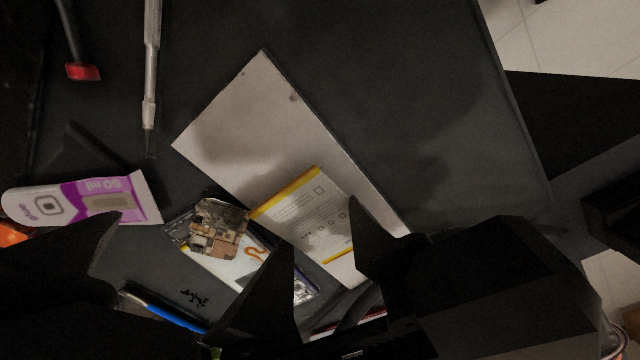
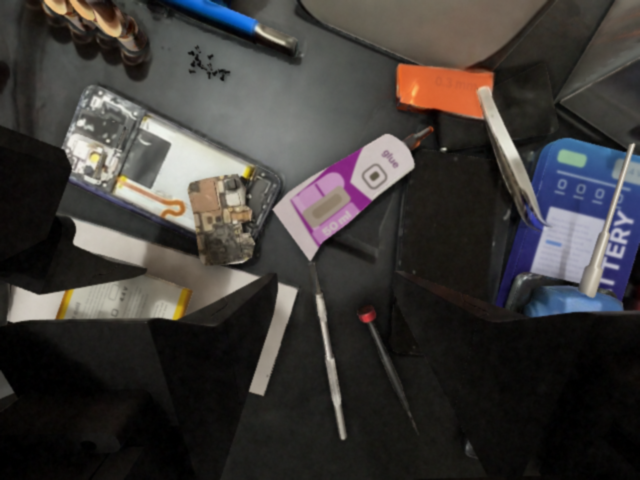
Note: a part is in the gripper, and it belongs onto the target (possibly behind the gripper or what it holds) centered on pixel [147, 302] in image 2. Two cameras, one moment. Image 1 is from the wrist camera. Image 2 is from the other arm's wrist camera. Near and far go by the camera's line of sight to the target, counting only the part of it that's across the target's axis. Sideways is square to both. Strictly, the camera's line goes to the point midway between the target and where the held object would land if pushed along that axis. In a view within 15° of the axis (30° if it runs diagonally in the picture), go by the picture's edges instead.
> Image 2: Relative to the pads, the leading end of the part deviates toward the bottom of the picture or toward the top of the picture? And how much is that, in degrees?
Unclear from this view: probably between 32 degrees up and 7 degrees down. A closer look or another angle would help.

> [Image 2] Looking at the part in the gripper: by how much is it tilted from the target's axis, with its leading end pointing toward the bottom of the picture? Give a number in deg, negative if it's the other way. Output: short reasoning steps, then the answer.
Leading end at (123, 314)
10 mm back along its center line: (107, 318)
If it were straight, that would be at (108, 320)
The difference has a component of 2.0 px toward the top of the picture
At about 1.53 px/mm, that's 2.0 / 1.53 = 1.3 mm
Its rear end leans asin(1.3 / 10) = 7° that way, so its leading end points toward the bottom of the picture
So: 7

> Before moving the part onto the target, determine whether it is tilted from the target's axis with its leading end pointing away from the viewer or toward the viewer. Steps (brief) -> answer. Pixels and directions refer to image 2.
Leading end at (123, 314)
10 mm back along its center line: (107, 318)
If it were straight, that would be at (108, 320)
The difference has a component of 0.8 px away from the viewer
At about 1.53 px/mm, that's 0.8 / 1.53 = 0.5 mm
Its rear end leans asin(0.5 / 10) = 3° that way, so its leading end points toward the viewer
So: Toward

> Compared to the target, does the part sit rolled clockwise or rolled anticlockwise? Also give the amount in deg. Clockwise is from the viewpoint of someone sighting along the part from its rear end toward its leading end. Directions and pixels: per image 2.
Anticlockwise, 1 degree
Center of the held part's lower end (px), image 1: (320, 221)
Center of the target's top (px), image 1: (318, 206)
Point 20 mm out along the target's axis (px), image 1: (319, 222)
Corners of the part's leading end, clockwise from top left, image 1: (247, 212), (314, 163), (384, 230), (324, 261)
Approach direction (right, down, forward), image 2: [-0.02, -0.04, 1.00]
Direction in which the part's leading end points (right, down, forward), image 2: [0.08, 0.06, 0.99]
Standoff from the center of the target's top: 20.2 mm
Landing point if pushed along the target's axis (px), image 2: (146, 304)
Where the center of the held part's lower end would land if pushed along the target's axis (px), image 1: (319, 206)
